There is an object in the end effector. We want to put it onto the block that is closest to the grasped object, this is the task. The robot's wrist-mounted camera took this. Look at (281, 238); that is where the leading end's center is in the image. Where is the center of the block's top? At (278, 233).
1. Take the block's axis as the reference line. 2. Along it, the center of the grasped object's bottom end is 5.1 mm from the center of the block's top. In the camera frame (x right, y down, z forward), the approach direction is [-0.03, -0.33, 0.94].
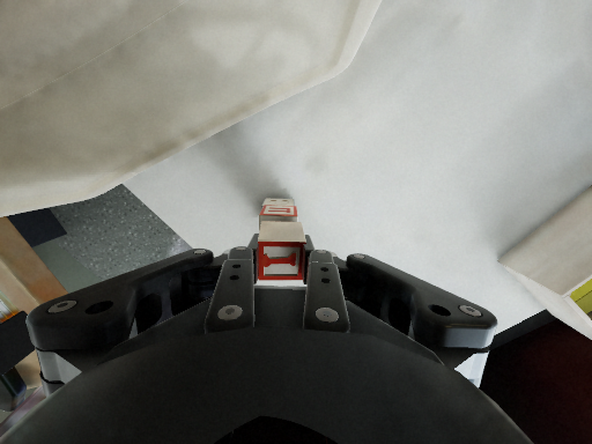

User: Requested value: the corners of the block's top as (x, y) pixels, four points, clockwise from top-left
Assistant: (258, 214), (298, 215), (296, 251), (259, 250)
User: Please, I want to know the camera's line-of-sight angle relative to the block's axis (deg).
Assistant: 23
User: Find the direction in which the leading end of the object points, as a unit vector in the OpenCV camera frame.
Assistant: [-0.08, -0.42, 0.90]
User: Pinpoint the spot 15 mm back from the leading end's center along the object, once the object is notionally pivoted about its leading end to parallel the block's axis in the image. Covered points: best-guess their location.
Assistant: (280, 247)
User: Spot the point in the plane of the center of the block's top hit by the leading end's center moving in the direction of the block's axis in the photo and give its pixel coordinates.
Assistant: (281, 236)
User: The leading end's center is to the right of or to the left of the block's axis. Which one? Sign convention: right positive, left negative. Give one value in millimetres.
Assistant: 2.8
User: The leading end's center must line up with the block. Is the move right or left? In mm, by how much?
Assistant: 2.8 mm left
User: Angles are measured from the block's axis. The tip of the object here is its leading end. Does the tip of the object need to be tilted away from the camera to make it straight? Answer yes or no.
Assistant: yes
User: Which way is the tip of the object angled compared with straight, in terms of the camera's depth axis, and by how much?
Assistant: Toward the camera, 5°
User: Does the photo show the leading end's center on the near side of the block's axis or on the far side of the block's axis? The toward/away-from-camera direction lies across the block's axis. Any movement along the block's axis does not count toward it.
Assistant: far side
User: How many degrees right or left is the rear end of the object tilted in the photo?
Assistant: 4° right.
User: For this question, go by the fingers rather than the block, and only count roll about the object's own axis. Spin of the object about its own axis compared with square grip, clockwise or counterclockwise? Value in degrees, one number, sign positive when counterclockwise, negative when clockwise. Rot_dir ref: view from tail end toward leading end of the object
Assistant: 0
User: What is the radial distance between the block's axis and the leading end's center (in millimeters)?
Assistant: 3.5
